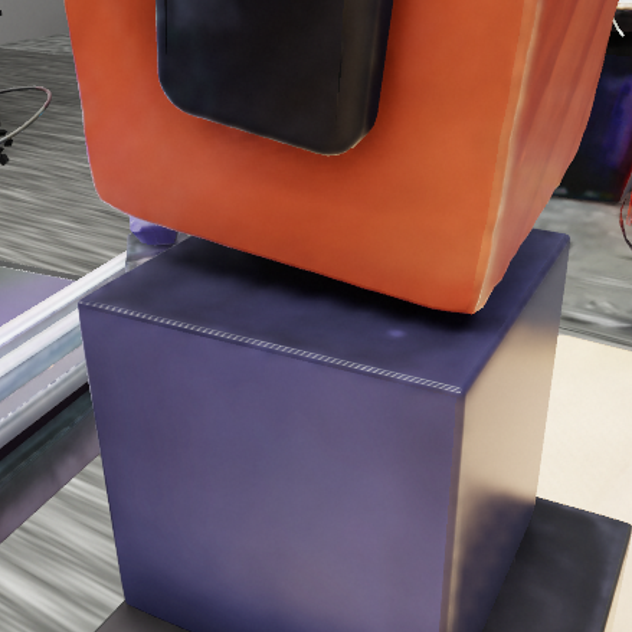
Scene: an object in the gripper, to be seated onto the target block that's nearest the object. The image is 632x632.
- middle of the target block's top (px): (343, 262)
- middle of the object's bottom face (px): (356, 175)
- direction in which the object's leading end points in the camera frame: [-0.02, 0.78, 0.62]
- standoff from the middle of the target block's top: 9 mm
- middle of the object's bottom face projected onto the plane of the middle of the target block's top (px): (355, 237)

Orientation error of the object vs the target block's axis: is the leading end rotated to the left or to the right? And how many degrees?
3° left

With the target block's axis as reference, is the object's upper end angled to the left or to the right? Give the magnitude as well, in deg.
3° right

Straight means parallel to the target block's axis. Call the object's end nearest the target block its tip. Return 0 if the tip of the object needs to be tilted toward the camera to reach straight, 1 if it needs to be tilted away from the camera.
0

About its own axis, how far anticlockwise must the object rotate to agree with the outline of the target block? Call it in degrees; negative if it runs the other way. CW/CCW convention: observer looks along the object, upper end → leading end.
-1

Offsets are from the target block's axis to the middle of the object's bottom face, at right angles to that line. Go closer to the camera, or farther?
Closer.

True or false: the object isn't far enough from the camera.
False

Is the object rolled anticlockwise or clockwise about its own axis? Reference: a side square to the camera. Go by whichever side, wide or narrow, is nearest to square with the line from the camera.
clockwise
